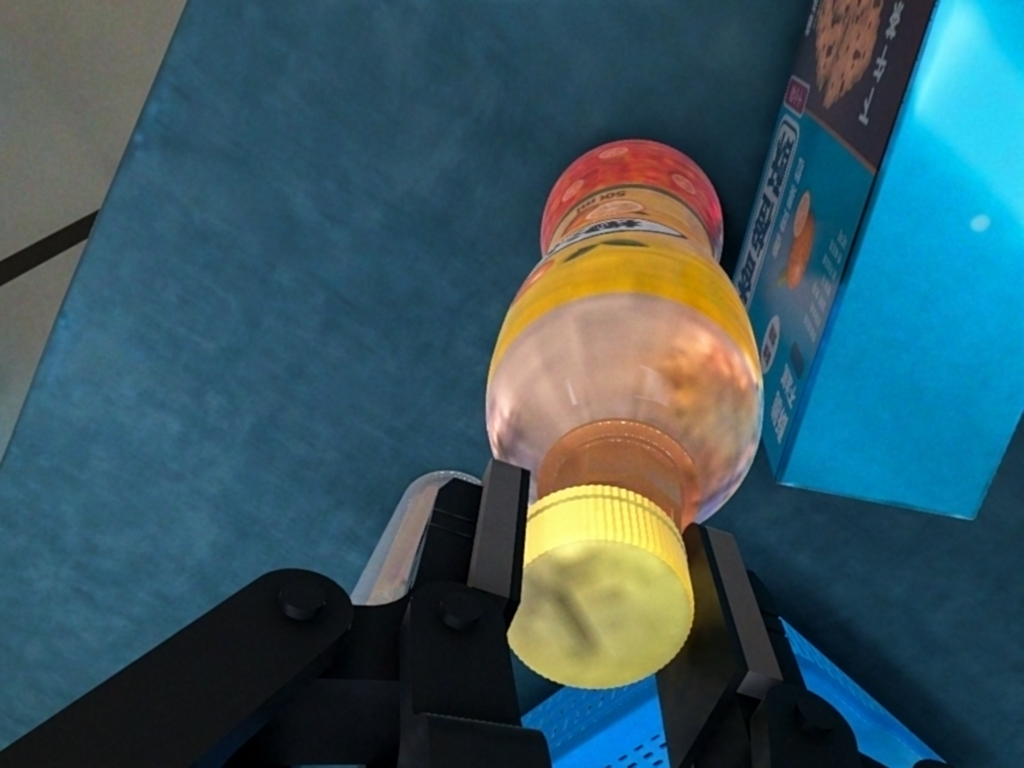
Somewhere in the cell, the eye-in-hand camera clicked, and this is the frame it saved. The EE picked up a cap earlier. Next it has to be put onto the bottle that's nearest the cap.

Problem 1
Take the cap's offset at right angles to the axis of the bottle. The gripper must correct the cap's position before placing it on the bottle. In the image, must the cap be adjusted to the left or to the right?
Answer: To the right
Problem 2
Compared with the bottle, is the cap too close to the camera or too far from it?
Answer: Too close
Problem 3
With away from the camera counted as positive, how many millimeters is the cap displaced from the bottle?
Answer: -4 mm
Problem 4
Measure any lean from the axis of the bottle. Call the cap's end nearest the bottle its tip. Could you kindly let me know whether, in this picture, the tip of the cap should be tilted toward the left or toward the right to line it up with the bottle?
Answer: The tip should be tilted toward the right.
